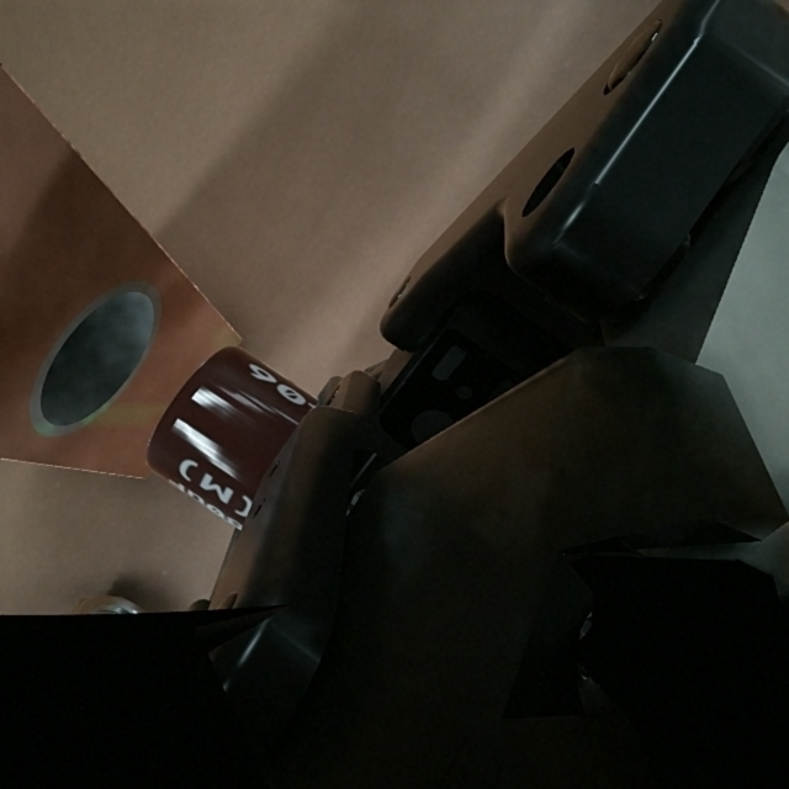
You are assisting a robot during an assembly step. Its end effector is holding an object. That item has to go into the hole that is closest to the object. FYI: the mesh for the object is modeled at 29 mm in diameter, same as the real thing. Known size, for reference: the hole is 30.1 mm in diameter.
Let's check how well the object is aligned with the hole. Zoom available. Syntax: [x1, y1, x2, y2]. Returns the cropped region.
[0, 240, 340, 580]
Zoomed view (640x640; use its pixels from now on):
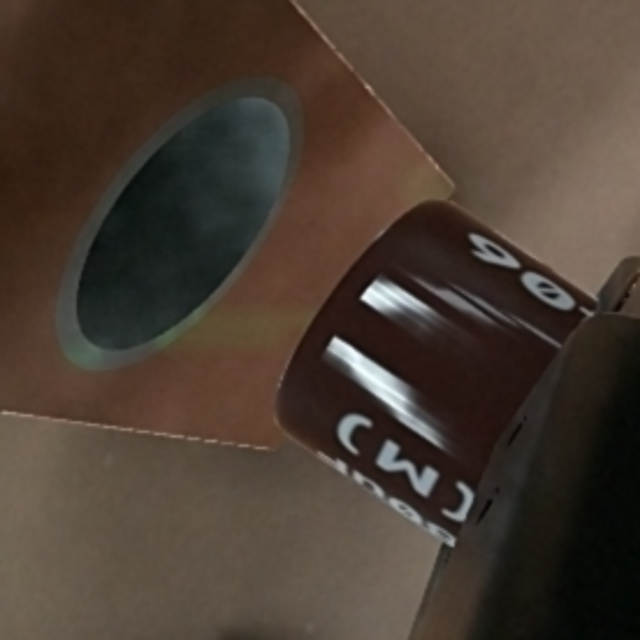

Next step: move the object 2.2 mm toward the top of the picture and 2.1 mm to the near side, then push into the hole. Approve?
Not yet. That move goes the wrong way. Tilt the object's rear end 5° to the near side, pivoting on its leading end. Move the object 2.2 mm toward the bottom of the picture and 2.1 mm to the near side. Then push it straight in.

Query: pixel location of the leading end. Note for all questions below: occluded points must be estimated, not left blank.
(359, 308)

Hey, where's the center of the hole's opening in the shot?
(190, 225)

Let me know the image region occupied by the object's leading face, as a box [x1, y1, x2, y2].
[267, 192, 443, 426]

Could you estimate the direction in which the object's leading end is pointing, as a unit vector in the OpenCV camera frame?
[-0.83, -0.56, 0.01]

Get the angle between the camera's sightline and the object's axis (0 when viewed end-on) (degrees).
77

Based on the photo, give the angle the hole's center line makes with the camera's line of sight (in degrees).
65

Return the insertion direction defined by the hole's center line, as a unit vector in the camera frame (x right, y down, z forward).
[-0.85, -0.53, 0.09]

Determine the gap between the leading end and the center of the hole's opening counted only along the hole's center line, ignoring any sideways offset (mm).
18.9

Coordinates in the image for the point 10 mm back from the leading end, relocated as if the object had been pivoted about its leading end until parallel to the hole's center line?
(439, 360)

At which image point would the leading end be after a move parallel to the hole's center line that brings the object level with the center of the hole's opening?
(211, 213)
